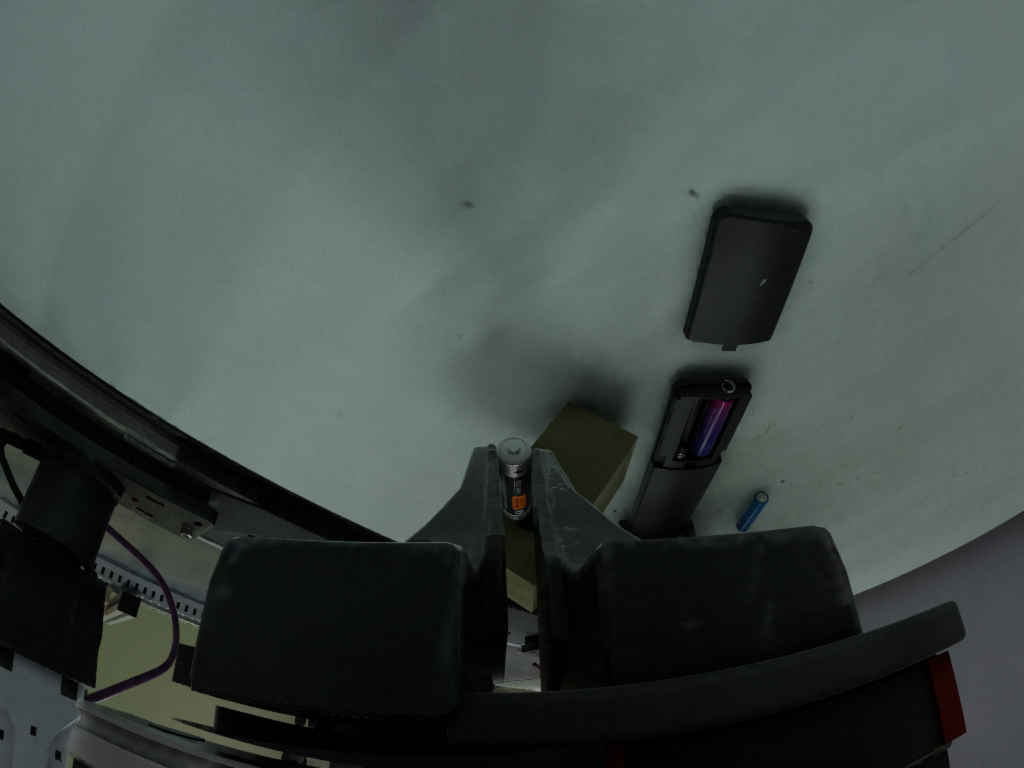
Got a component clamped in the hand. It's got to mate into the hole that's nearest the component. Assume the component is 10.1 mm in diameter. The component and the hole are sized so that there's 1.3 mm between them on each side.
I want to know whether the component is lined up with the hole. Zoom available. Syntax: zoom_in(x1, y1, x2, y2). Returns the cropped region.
zoom_in(440, 420, 570, 550)
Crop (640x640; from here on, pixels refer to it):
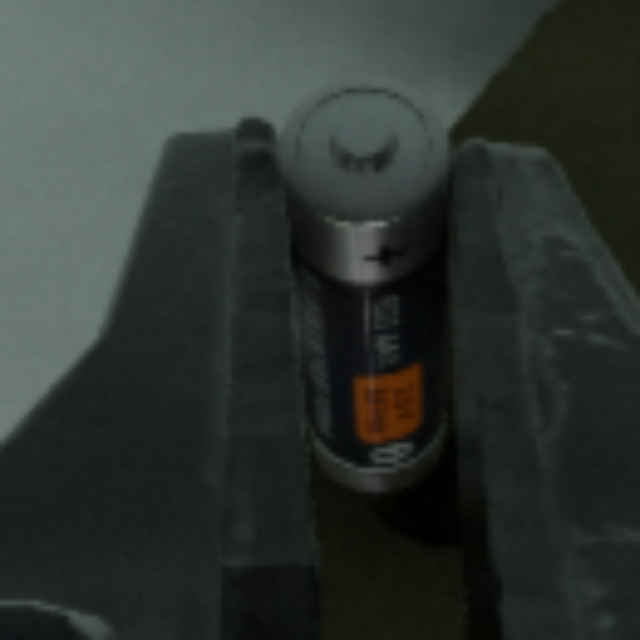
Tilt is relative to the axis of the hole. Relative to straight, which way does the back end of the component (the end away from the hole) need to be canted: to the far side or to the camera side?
Far side
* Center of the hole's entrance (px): [444, 471]
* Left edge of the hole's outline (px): [360, 470]
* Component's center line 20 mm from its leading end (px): [371, 315]
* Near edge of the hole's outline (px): [444, 546]
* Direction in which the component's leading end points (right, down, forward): [0.03, 0.61, 0.79]
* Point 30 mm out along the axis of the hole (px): [451, 268]
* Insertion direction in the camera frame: [0.02, 0.67, 0.74]
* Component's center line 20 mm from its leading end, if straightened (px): [375, 295]
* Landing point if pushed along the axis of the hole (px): [378, 474]
